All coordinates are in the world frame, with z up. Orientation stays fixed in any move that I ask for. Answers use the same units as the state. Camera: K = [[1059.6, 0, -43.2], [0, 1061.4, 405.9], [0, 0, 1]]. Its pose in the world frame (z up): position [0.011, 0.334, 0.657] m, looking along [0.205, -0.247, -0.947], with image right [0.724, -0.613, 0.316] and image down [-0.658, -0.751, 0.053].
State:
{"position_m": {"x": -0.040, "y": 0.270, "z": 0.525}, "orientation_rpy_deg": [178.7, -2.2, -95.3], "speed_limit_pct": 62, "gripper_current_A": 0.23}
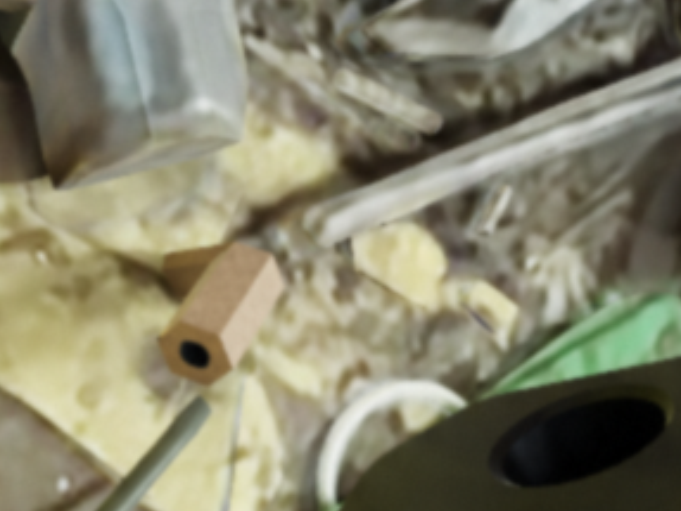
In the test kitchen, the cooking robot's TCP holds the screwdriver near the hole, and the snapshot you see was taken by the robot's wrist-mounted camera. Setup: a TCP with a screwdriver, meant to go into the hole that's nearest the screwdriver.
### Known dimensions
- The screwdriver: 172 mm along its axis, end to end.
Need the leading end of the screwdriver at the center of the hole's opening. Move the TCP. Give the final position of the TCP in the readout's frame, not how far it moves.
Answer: {"x": -0.033, "y": 0.276, "z": 0.518}
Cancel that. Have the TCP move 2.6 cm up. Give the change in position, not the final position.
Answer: {"x": 0.000, "y": 0.000, "z": 0.026}
